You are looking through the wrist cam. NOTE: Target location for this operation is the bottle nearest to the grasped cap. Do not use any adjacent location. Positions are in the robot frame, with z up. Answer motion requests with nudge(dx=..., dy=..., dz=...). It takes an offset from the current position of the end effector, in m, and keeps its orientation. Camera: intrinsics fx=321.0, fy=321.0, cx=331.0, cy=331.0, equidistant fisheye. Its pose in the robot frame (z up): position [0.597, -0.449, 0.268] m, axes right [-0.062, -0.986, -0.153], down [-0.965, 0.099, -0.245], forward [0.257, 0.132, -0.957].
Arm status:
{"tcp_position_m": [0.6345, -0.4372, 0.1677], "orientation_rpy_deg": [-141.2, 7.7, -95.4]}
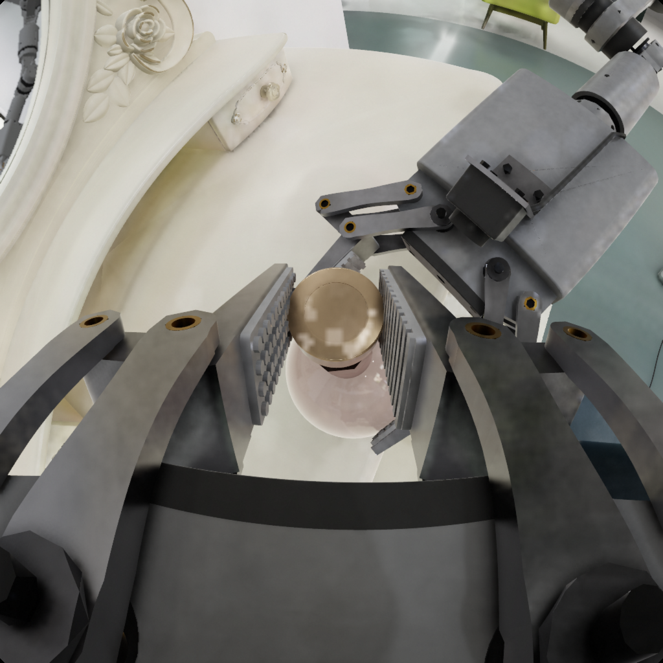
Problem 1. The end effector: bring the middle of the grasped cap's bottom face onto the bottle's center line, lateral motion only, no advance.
nudge(dx=-0.0036, dy=0.0002, dz=0.0000)
